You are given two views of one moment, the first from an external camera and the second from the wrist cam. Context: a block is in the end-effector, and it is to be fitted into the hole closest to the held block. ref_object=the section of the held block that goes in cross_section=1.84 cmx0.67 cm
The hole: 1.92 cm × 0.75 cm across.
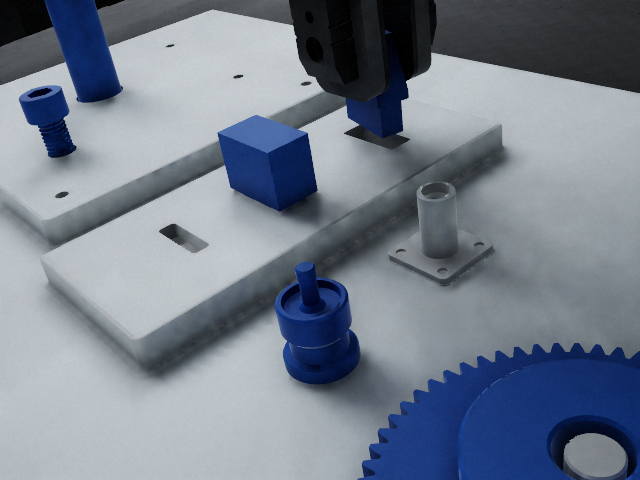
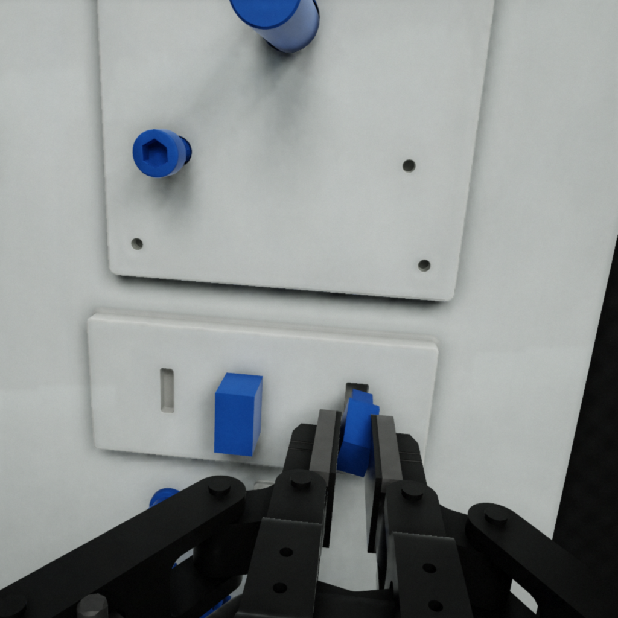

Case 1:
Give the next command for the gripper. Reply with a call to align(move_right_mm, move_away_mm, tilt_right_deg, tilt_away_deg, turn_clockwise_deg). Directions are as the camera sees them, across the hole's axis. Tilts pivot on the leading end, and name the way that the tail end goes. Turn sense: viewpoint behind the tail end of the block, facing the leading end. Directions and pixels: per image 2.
align(0.2, -0.1, -1, -2, -14)
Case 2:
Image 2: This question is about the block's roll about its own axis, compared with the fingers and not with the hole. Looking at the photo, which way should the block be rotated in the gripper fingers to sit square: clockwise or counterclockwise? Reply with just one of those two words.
counterclockwise
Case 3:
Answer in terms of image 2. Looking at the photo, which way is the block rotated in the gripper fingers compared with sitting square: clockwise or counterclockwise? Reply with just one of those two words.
clockwise
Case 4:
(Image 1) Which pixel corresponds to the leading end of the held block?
(374,124)
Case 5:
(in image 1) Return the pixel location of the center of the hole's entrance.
(376,135)
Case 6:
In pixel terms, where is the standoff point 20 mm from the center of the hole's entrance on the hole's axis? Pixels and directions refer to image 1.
(368,67)
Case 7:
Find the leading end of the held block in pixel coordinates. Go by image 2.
(354,415)
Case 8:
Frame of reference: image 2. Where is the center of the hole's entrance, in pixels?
(355,410)
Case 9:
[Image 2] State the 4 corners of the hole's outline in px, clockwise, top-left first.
(345,383), (368,384), (364,436), (342,435)
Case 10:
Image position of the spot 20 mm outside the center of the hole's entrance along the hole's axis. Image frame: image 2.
(354,440)
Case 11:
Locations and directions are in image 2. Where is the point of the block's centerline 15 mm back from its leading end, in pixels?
(353,439)
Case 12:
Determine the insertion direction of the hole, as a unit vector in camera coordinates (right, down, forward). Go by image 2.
[0.09, -0.30, 0.95]
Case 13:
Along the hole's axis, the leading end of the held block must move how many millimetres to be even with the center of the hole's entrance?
3.7 mm
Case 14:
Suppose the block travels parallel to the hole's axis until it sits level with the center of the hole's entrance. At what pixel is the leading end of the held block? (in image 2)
(354,410)
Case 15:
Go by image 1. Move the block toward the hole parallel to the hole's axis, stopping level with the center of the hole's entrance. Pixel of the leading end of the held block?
(376,136)
